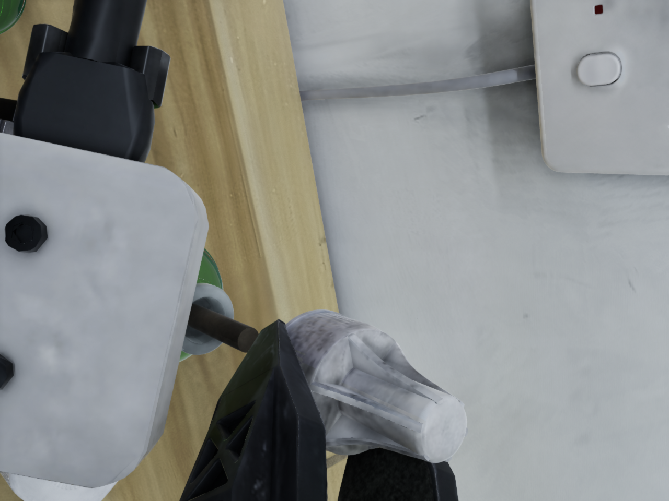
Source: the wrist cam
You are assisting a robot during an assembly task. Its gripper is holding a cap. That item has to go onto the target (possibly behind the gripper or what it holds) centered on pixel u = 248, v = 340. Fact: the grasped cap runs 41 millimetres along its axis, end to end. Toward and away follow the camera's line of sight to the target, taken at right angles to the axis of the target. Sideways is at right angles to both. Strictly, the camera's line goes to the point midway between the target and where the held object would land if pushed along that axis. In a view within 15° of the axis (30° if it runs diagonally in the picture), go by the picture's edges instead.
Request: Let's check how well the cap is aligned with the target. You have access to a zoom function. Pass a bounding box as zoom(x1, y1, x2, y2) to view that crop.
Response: zoom(120, 181, 440, 501)
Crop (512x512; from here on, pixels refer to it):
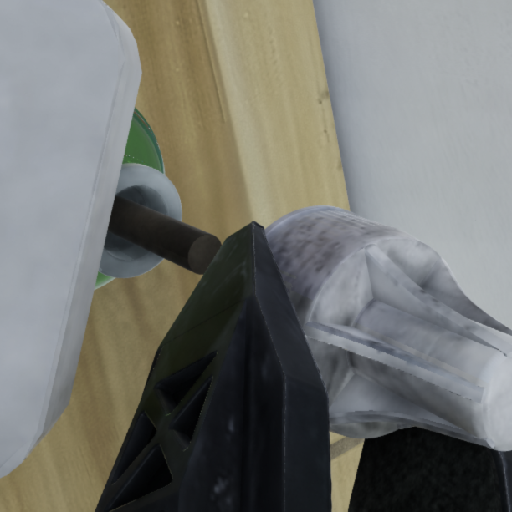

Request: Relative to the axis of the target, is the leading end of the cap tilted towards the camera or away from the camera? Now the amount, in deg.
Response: 7° away

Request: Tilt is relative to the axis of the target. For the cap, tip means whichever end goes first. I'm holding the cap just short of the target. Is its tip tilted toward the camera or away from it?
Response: Away from the camera.

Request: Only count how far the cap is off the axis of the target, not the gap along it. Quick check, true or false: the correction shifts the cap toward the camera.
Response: False

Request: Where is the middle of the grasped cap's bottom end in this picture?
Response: (310, 303)

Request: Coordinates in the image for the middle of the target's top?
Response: (205, 255)

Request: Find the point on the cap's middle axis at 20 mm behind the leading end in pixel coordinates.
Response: (400, 344)

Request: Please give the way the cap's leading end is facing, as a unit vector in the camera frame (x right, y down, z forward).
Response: [-0.58, -0.10, 0.81]

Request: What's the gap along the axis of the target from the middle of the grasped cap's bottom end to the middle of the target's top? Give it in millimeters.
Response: 31.5 mm

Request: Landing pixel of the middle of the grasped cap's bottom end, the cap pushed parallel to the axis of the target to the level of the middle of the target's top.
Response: (186, 246)
